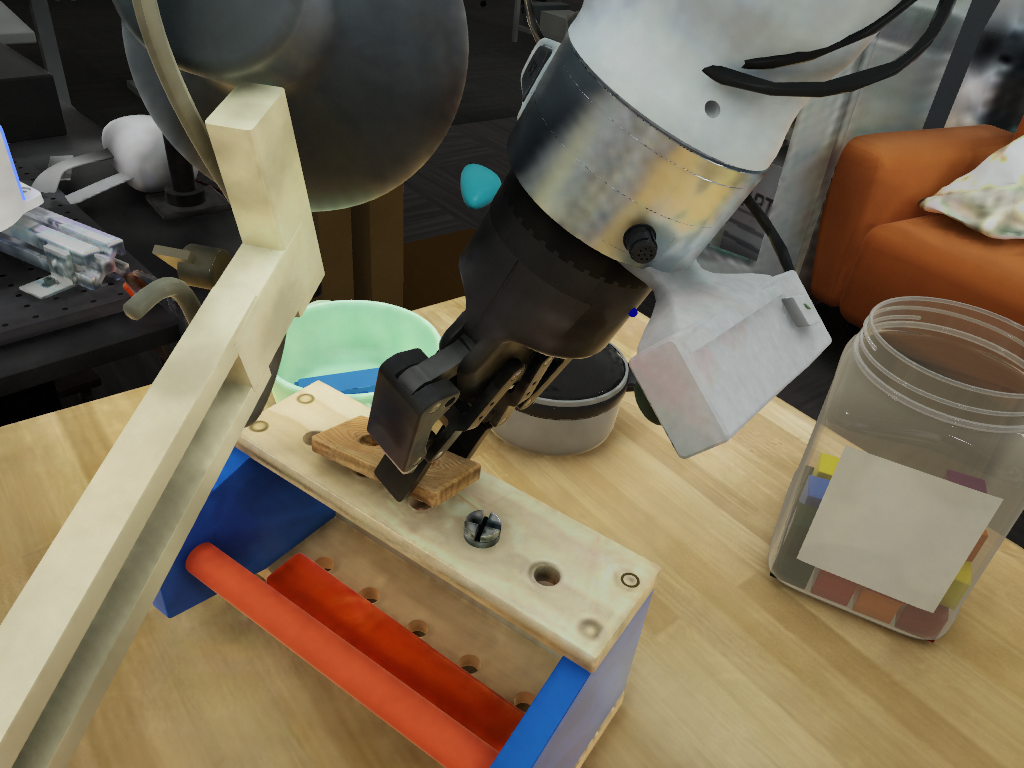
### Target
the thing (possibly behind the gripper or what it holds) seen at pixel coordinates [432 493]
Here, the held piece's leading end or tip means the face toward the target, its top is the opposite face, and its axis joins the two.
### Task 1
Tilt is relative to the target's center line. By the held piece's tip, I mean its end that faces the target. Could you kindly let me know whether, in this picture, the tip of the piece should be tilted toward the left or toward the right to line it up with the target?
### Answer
The tip should be tilted toward the right.
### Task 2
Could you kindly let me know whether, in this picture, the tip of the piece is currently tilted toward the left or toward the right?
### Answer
The tip is tilted toward the left.
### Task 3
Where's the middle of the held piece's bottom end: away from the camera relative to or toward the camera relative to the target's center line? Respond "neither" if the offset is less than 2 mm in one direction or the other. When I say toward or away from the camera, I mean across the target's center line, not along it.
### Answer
Away
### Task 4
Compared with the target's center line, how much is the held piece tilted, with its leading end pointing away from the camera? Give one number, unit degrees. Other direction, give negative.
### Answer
-12
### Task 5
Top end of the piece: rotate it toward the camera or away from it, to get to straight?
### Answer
Toward
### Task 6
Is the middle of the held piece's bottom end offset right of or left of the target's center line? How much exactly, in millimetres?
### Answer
20.7 mm left
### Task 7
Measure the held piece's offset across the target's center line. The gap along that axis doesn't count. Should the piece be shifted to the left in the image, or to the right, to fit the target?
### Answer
It should be shifted to the right.
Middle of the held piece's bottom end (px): (394, 464)
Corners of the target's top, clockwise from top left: (228, 429), (318, 378), (664, 565), (596, 659)
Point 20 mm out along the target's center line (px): (433, 465)
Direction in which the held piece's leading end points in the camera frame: [-0.09, 0.92, 0.38]
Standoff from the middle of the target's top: 10.0 mm
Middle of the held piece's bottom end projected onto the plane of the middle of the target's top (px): (394, 478)
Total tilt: 12 degrees
